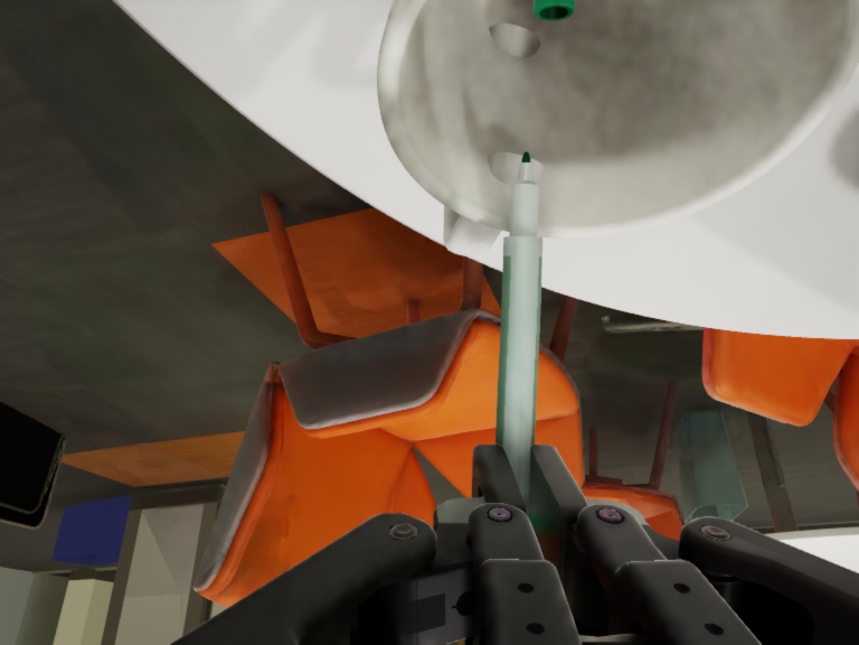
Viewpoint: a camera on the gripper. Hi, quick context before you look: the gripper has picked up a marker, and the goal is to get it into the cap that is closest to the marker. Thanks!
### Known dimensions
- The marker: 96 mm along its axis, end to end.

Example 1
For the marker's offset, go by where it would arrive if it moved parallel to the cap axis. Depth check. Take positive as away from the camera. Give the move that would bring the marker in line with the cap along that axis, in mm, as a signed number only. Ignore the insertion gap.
+2

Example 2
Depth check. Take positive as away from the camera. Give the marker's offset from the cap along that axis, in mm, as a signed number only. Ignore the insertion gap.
-2

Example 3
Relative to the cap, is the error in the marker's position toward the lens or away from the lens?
Toward the lens

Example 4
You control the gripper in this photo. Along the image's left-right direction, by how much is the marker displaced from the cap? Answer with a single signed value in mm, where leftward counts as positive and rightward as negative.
+6 mm
